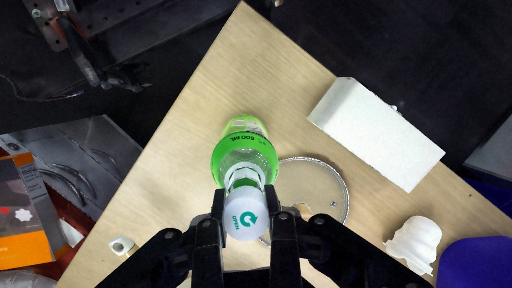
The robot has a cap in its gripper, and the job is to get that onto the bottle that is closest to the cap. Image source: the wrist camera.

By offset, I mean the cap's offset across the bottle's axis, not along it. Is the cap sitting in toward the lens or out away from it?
out
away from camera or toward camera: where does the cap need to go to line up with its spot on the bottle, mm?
toward camera, 6.9 mm
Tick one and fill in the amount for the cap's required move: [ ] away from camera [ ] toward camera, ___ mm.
Toward camera, 6.9 mm
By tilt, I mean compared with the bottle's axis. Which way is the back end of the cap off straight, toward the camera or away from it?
Toward the camera, by 5°.
